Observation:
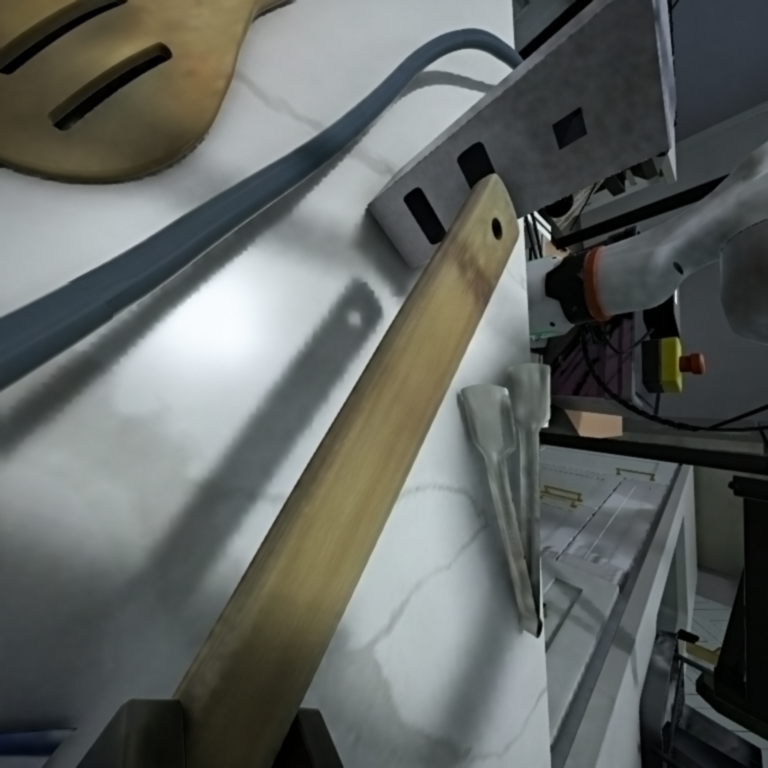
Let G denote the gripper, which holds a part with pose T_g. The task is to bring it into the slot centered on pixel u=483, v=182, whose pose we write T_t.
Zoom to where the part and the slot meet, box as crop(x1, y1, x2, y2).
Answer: crop(350, 90, 660, 400)
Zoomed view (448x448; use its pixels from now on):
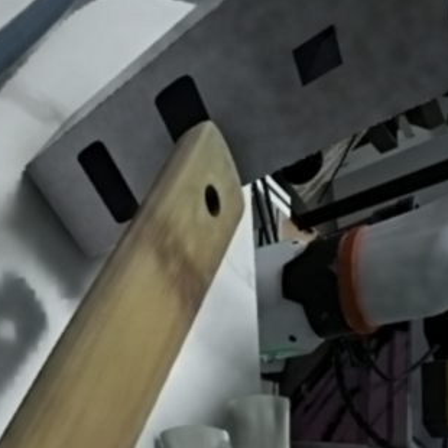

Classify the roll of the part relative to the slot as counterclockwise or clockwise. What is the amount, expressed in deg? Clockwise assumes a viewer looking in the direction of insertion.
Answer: clockwise, 2°

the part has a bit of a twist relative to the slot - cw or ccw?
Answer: cw

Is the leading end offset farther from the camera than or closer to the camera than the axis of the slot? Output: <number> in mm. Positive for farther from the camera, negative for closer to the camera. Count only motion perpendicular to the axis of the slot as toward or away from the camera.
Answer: -7.1

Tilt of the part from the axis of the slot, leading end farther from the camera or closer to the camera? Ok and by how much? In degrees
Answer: 0°

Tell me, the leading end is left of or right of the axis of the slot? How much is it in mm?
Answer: right, 10.3 mm

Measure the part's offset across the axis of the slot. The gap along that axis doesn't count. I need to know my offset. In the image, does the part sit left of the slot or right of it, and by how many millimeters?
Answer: Right of it, 10.3 mm
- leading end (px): (217, 164)
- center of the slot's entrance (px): (192, 133)
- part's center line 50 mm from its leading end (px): (149, 291)
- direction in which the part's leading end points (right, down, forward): [0.45, -0.79, 0.41]
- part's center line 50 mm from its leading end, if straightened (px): (149, 290)
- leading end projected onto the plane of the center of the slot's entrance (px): (237, 127)
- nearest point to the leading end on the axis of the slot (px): (170, 169)
